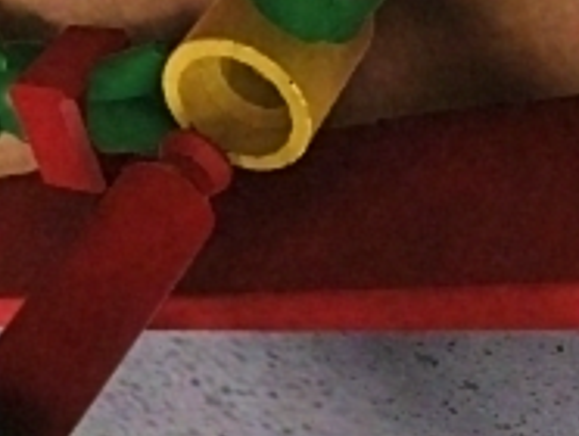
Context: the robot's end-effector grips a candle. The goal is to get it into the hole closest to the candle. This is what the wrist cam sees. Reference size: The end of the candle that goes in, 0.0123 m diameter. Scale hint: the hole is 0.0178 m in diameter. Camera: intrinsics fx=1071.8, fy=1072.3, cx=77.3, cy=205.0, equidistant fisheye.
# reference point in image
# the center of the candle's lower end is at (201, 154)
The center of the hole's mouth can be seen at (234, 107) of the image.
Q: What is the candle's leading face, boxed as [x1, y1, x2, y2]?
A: [167, 125, 235, 182]
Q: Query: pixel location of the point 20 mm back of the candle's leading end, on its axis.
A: (132, 249)
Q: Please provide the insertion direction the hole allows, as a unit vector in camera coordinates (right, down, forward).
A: [0.52, -0.66, 0.54]
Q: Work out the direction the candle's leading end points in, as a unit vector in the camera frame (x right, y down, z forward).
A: [0.55, -0.71, 0.43]
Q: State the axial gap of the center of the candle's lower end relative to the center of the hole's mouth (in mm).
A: 1.2
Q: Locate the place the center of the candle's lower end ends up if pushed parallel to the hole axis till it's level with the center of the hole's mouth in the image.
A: (204, 149)
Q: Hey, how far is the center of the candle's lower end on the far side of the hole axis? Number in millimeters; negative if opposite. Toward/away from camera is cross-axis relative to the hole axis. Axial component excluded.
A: 11.7
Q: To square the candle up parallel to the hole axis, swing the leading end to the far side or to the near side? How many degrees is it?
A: 8° to the far side
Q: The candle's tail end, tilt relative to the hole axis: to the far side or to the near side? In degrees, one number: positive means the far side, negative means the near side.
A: 8
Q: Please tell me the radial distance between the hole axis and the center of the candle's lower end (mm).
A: 11.7
